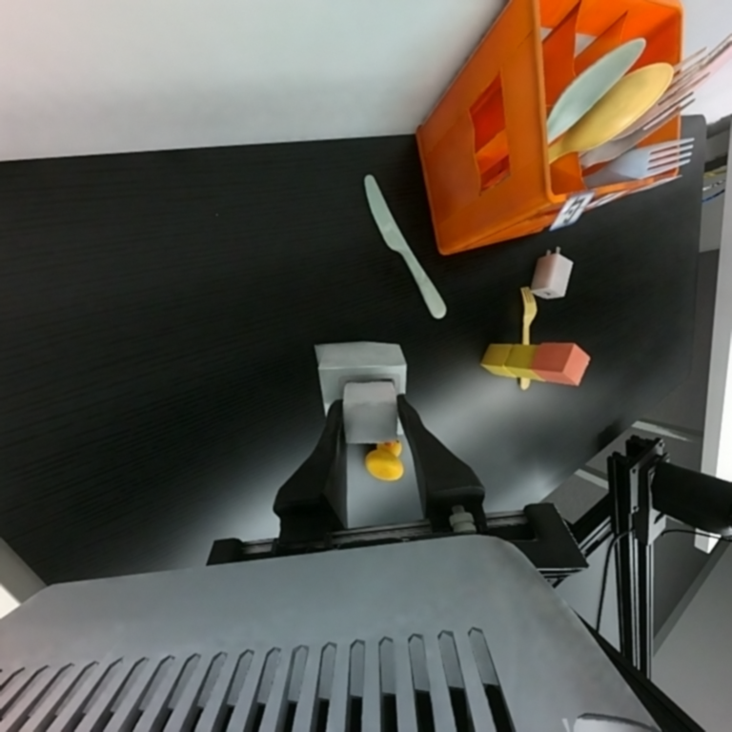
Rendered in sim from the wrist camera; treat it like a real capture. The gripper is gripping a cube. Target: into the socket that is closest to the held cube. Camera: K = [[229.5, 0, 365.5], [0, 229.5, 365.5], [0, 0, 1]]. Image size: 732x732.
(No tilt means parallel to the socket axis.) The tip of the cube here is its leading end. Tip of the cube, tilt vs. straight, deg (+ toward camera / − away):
-7.3°
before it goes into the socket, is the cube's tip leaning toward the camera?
no
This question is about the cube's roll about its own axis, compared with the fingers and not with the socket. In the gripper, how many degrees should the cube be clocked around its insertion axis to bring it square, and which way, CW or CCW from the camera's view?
7.0° CCW
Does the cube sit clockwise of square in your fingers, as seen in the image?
Yes
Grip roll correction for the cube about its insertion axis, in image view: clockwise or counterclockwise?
counterclockwise
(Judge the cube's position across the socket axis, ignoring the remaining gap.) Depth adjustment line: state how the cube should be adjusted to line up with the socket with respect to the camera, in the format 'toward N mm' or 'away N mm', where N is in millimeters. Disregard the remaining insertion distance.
away 1.8 mm
